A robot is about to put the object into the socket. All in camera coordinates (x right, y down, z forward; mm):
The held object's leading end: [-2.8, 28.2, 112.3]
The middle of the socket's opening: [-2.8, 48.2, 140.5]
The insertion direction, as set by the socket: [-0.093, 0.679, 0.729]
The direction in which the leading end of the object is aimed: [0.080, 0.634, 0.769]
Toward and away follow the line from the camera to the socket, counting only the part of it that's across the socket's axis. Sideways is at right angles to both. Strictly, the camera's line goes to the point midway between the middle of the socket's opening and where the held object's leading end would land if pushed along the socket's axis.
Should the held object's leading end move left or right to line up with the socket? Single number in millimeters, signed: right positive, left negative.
2.5

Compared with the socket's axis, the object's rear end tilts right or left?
left

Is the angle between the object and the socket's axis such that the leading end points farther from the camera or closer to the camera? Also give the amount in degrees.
farther, 5°

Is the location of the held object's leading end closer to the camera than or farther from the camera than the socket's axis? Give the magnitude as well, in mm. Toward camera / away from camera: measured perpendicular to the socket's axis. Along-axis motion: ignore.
closer, 5.1 mm
